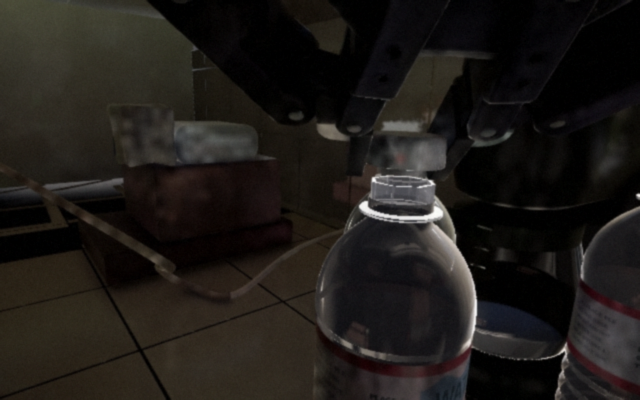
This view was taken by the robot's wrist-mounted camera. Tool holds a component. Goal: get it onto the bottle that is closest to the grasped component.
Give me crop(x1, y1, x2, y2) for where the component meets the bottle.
crop(320, 80, 460, 220)
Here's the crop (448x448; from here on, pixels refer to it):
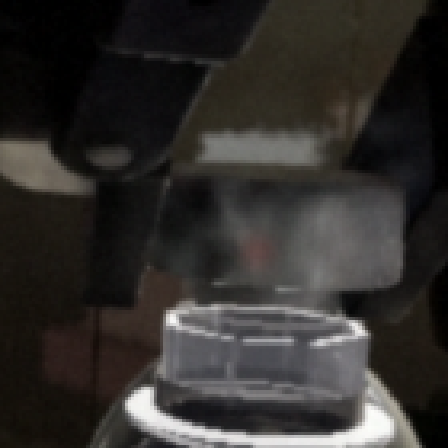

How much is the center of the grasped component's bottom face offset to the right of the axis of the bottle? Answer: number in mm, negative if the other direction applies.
-0.1

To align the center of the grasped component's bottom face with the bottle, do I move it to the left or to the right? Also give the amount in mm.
right, 0.1 mm

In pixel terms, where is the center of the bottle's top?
(263, 322)

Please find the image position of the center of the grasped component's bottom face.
(267, 269)

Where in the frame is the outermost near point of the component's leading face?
(265, 289)

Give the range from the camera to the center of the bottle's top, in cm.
15.2 cm

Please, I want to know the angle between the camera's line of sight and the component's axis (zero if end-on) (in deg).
82 deg

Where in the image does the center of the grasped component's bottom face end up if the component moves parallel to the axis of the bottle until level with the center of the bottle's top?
(263, 322)

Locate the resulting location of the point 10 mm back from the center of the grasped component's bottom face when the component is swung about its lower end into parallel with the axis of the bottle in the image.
(274, 183)

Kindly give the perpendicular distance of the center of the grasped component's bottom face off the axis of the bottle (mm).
0.2 mm

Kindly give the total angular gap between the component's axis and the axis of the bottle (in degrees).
1 deg
